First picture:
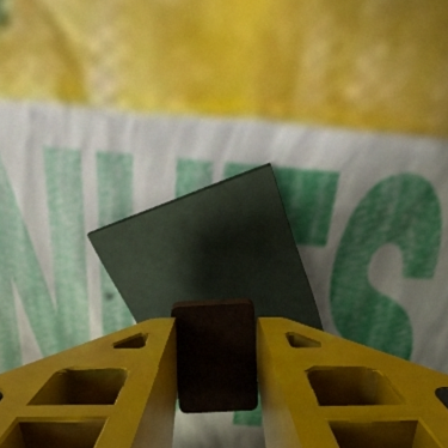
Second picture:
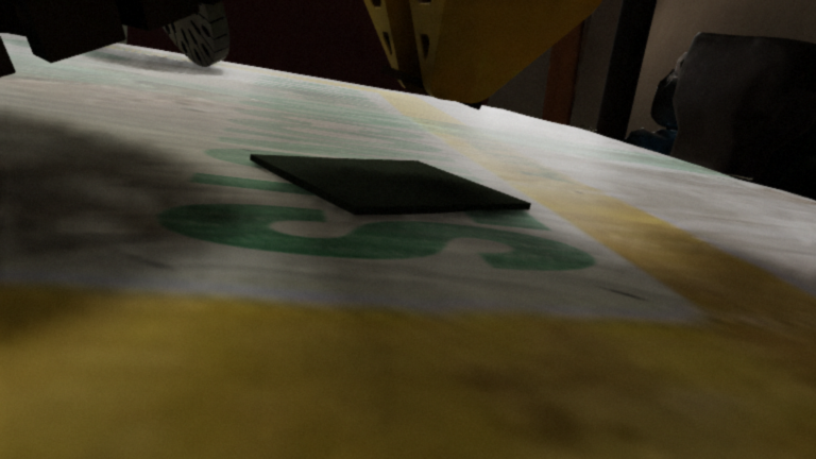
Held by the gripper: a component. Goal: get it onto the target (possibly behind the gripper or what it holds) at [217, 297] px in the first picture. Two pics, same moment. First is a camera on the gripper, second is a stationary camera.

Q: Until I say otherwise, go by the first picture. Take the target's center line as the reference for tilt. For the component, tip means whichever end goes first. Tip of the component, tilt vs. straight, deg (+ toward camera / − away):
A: -10°

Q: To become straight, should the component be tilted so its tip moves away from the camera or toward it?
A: It should be tilted so its tip moves toward the camera.

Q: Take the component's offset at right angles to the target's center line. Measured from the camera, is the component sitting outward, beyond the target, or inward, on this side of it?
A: Inward
